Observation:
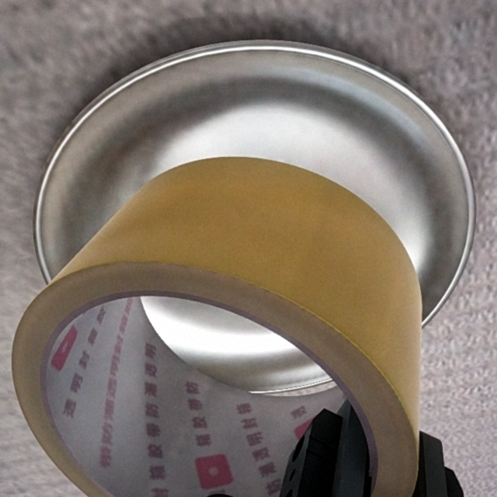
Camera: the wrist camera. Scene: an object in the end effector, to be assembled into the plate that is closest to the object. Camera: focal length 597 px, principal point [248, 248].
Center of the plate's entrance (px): [256, 258]
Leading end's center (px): [256, 300]
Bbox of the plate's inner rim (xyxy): [42, 52, 467, 391]
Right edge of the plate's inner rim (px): [465, 244]
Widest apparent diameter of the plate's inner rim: 426 px
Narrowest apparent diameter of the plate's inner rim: 337 px
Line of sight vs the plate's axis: 39.3°
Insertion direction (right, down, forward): [-0.03, -0.62, 0.79]
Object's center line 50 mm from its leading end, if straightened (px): [266, 451]
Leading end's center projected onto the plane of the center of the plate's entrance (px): [253, 255]

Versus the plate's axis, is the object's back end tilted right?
No

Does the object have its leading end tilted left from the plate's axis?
No

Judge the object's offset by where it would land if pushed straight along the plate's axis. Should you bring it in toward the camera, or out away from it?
Out away from it

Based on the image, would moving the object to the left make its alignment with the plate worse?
Yes

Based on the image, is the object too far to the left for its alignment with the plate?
Yes

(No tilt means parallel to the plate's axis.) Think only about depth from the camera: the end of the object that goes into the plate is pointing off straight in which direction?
Away from the camera

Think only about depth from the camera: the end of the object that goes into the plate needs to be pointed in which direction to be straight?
Toward the camera
